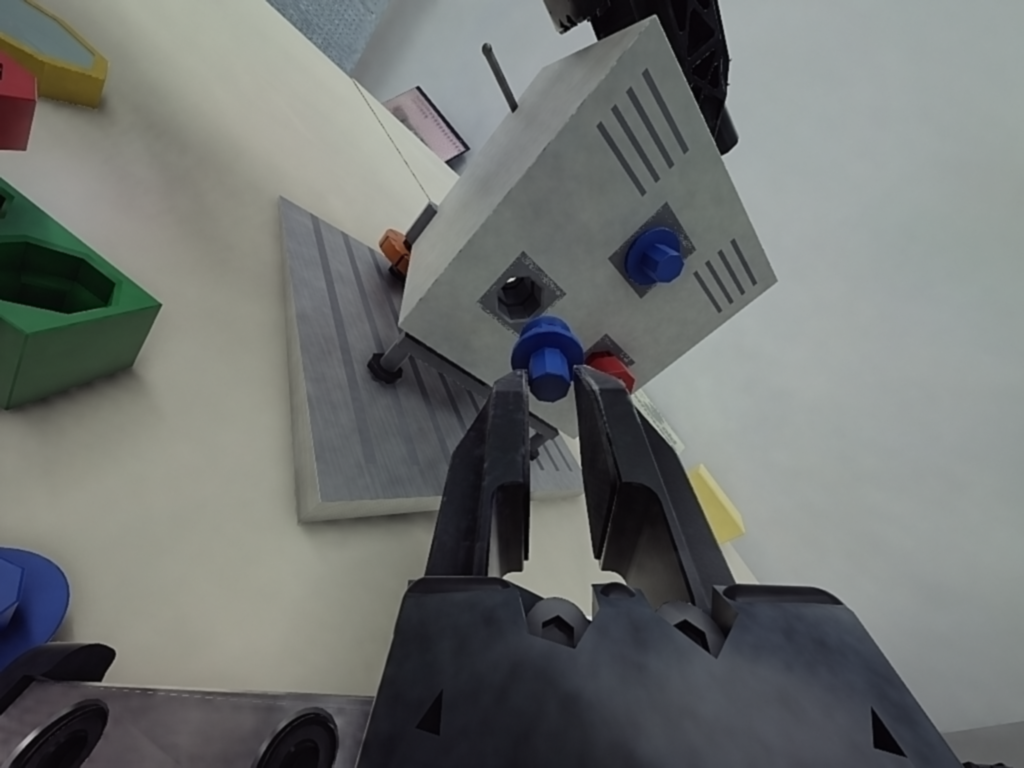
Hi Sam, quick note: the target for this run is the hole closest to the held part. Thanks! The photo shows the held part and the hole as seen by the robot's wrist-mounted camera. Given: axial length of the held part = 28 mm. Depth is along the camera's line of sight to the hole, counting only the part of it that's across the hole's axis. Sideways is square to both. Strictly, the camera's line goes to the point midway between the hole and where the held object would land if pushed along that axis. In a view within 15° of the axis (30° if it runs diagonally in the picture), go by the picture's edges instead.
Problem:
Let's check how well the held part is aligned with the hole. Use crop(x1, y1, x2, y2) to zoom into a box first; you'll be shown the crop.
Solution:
crop(440, 230, 640, 430)
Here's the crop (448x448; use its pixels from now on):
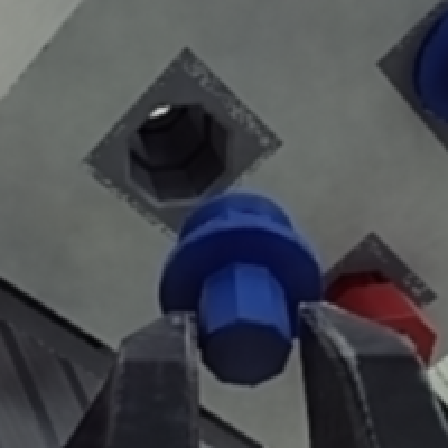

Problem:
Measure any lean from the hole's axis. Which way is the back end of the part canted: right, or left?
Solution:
It's canted left.

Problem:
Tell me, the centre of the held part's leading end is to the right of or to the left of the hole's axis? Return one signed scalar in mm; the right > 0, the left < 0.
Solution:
2

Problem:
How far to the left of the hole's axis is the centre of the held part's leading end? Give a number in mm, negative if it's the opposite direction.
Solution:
-2

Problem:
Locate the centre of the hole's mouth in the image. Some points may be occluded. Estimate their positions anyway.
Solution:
(180, 156)

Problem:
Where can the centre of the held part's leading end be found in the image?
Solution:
(235, 237)

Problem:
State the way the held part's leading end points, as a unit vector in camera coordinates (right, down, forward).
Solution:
[0.02, -0.64, 0.77]

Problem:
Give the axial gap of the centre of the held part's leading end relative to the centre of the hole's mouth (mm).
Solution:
32

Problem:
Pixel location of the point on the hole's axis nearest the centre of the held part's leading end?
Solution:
(219, 241)

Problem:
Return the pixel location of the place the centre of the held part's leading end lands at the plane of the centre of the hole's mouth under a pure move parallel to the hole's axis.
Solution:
(192, 153)
